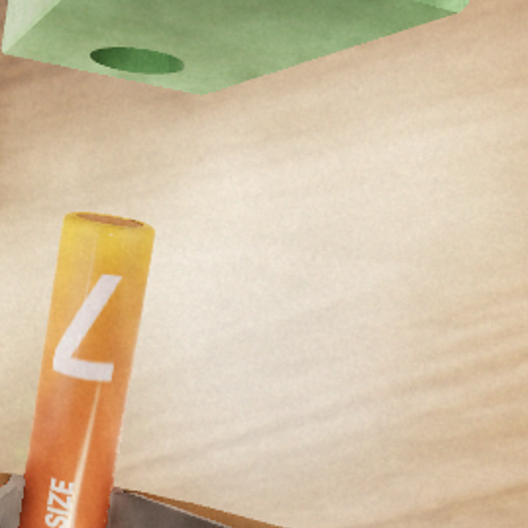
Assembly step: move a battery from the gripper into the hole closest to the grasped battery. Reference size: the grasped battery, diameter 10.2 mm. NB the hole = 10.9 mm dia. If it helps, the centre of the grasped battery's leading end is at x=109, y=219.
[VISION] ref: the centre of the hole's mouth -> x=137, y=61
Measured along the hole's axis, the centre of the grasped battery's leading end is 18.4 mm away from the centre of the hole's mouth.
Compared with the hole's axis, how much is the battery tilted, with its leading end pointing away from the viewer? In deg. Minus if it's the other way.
-10

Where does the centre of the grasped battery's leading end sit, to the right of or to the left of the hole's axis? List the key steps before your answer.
Leading end at x=109, y=219, hole at x=137, y=61
Gap along the axis ≈ 18.4 mm
Pushed straight in, it lands at x=132, y=53
Its miss has a component of 6.0 px to the left
Scale that way ≈ 8.98 px/mm
Offset = 6.0 / 8.98 = 0.7 mm
So: Left

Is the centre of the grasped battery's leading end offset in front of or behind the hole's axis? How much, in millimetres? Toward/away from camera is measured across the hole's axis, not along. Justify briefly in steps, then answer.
Leading end at x=109, y=219, hole at x=137, y=61
Gap along the axis ≈ 18.4 mm
Pushed straight in, it lands at x=132, y=53
Its miss has a component of 6.9 px toward the viewer
Scale that way ≈ 2.33 px/mm
Offset = 6.9 / 2.33 = 3.0 mm
So: In front, 3.0 mm
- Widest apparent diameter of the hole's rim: 96 px
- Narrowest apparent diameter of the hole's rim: 25 px
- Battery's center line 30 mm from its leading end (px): x=69, y=477
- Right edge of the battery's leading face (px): x=156, y=227
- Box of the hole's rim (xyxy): [89, 47, 185, 74]
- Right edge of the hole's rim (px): x=185, y=67
